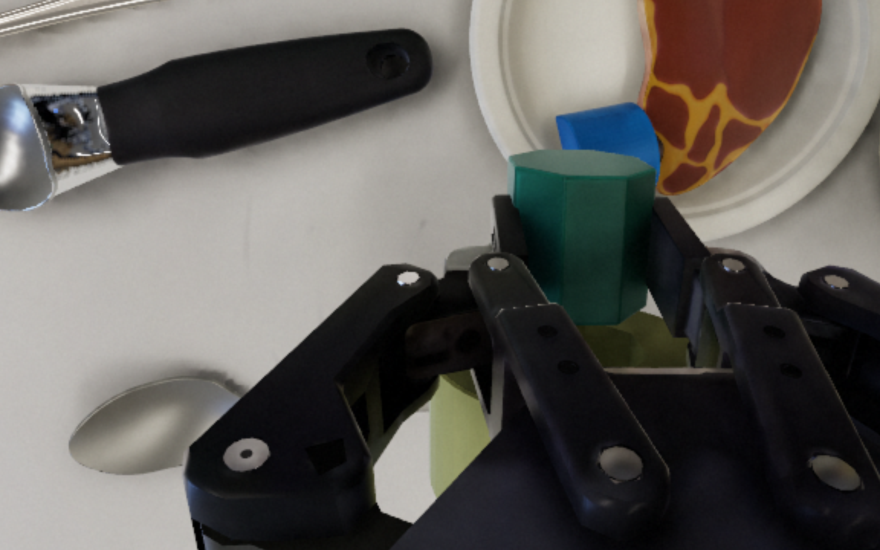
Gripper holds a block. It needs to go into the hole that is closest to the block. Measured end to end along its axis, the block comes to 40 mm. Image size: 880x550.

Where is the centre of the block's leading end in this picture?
(572, 296)
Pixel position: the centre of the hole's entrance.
(570, 345)
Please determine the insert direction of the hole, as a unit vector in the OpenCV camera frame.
[-0.01, 0.99, 0.13]
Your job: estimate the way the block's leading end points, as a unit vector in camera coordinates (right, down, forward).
[-0.01, 0.97, 0.22]
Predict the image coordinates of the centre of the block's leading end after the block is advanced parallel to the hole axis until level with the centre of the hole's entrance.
(571, 344)
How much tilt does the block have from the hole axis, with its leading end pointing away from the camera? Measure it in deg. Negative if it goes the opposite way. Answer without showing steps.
5
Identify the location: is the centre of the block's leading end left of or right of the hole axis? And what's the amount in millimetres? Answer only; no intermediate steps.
0 mm
